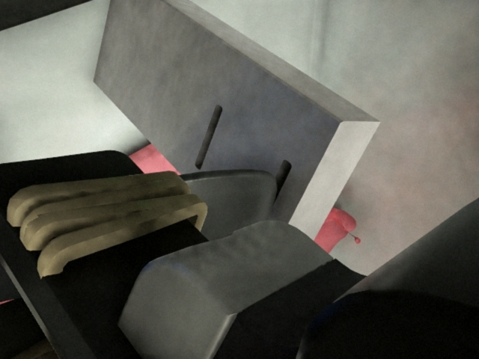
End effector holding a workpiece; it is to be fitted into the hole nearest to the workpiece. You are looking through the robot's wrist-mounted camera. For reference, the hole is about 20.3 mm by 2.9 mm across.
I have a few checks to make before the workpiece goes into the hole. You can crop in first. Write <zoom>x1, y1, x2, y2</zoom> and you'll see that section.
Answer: <zoom>190, 150, 330, 290</zoom>
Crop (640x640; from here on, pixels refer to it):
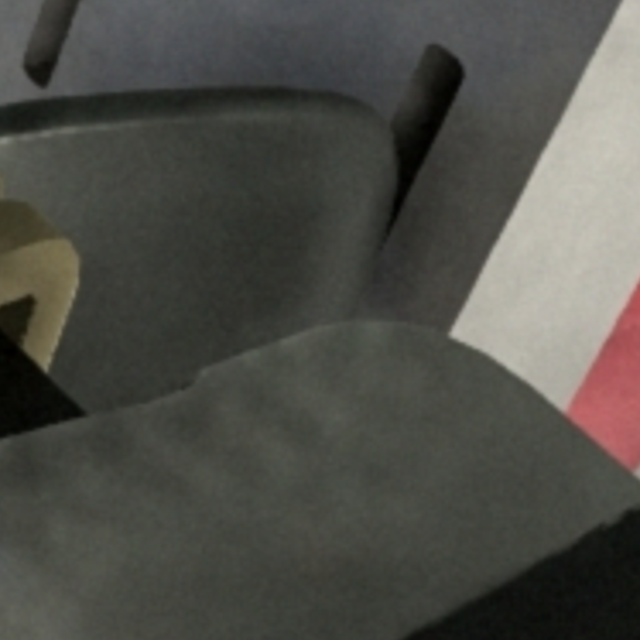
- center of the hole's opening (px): (374, 210)
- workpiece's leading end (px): (371, 239)
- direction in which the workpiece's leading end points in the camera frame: [0.70, -0.09, 0.70]
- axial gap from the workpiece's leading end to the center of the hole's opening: 1.4 mm
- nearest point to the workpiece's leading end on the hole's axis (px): (356, 213)
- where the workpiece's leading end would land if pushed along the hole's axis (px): (388, 236)
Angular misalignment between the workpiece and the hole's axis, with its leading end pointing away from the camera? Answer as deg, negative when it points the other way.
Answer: 0.8
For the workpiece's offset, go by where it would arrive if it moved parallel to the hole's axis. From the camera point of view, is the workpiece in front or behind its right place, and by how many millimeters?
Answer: In front, 0.7 mm
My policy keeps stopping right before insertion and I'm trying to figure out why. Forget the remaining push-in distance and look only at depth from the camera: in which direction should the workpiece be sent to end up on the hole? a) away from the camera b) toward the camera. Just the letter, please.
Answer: a
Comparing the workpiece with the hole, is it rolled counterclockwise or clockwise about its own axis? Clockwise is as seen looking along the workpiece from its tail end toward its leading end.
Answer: counterclockwise
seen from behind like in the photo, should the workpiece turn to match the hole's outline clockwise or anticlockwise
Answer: clockwise
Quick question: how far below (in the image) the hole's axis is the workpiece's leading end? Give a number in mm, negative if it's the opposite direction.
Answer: 1.5
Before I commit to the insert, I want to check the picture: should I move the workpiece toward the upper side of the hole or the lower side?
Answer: Move it toward the upper side in the picture.
